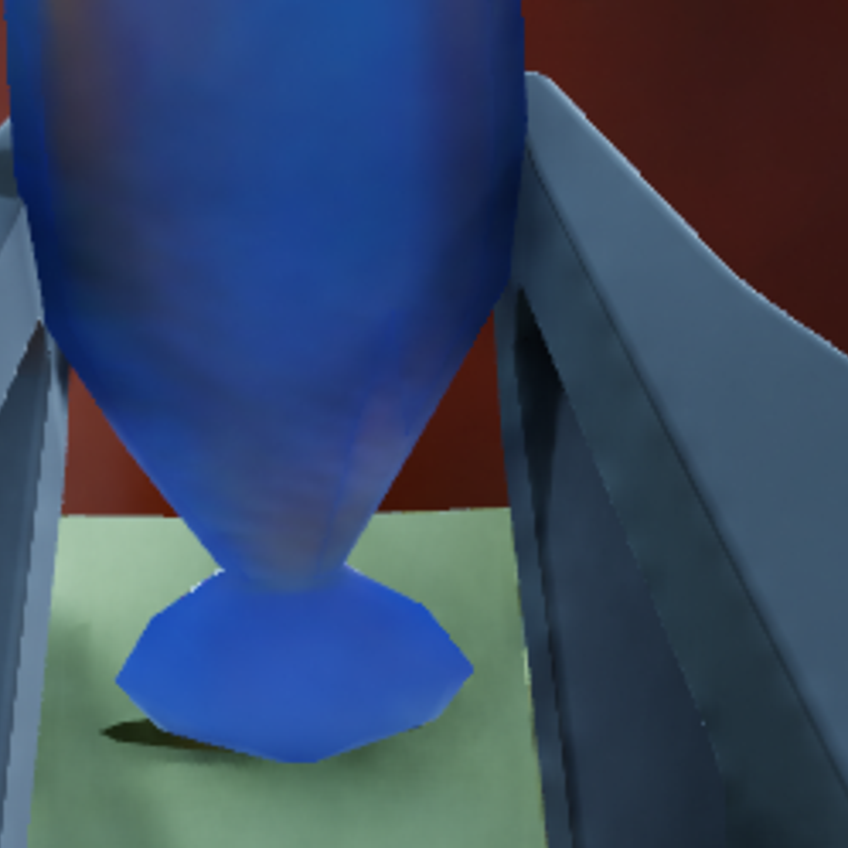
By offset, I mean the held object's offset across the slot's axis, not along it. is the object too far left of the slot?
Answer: no
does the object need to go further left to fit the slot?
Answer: yes
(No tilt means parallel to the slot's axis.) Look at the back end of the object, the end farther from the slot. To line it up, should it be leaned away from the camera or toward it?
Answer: Away
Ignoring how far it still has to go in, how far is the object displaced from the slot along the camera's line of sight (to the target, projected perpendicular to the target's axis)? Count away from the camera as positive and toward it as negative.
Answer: -3 mm
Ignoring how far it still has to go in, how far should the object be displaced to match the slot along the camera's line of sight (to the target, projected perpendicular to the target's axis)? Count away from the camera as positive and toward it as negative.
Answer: +3 mm
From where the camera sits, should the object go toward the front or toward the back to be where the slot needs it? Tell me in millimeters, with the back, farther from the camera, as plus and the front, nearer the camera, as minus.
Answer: +3 mm
